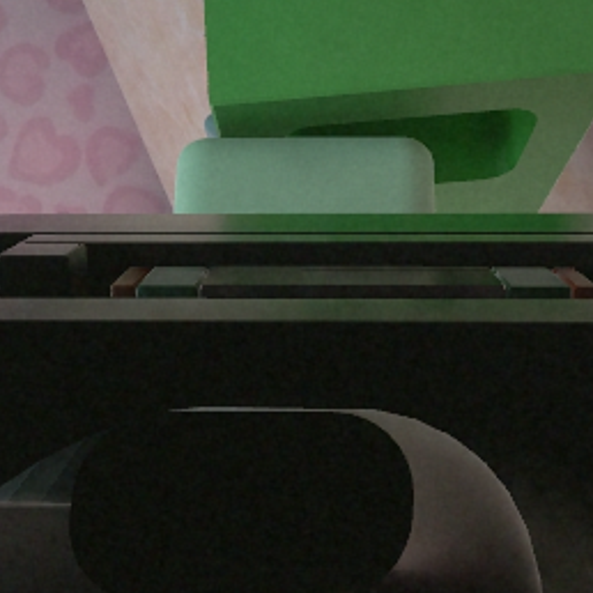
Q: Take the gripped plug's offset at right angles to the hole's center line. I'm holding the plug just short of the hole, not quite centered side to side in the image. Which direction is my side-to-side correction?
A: Rightward.
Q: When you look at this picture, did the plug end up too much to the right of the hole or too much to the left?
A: left
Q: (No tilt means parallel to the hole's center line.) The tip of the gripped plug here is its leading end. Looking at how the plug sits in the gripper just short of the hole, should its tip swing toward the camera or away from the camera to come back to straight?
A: Its tip should swing 7° toward the camera.
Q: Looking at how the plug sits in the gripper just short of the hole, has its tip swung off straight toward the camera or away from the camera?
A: Its tip has swung 7° away from the camera.
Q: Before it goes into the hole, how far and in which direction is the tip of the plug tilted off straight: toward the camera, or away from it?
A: 7° away from the camera
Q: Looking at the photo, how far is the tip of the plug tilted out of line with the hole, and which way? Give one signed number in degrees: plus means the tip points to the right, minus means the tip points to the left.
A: 4°
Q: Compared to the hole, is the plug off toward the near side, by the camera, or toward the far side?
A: Toward the near side, 5.5 mm.
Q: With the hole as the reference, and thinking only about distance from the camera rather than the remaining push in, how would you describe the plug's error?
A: Closer to the camera than the target
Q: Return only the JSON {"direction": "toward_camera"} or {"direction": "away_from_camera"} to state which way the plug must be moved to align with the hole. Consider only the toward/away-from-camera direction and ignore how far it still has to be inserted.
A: {"direction": "away_from_camera"}
